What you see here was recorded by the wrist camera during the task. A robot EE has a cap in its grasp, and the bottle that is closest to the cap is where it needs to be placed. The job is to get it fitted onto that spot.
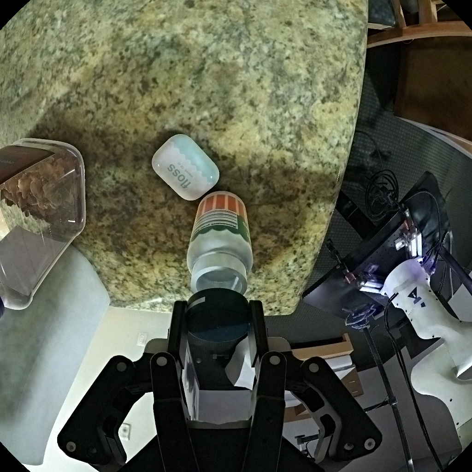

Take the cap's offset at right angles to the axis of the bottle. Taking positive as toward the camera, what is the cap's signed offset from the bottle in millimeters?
-4.6 mm
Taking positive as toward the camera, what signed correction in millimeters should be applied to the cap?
+4.6 mm
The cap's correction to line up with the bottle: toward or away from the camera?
Toward
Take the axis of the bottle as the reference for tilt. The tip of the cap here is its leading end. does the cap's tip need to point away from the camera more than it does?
no
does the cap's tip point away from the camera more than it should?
yes
